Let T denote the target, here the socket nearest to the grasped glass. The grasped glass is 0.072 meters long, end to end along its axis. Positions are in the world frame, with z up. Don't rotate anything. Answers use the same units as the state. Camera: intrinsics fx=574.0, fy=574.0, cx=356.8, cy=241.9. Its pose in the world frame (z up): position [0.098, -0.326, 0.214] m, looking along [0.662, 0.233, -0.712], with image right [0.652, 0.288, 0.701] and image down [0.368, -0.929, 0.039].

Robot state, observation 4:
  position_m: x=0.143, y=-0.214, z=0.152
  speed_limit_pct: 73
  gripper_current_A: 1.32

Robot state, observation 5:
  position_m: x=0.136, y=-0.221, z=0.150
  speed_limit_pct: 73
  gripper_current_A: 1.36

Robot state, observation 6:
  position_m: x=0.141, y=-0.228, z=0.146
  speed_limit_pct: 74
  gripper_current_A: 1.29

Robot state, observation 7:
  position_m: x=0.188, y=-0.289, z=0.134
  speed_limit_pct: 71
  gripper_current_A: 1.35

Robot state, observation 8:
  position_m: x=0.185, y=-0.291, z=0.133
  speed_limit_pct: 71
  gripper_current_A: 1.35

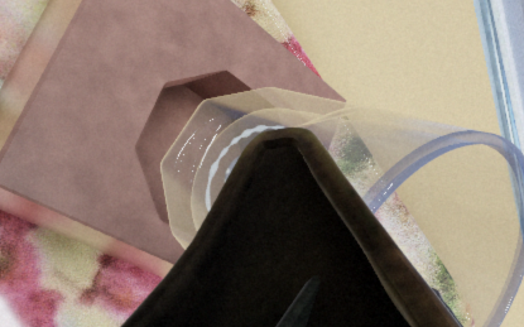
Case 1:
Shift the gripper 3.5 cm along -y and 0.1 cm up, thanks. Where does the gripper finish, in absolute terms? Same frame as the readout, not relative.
x=0.185, y=-0.326, z=0.134
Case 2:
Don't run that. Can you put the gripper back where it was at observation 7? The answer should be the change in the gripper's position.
x=0.003, y=0.002, z=0.001
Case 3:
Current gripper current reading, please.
1.35 A
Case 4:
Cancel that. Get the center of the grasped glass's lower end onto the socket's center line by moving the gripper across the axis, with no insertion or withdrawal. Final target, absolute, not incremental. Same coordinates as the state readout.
x=0.191, y=-0.282, z=0.133
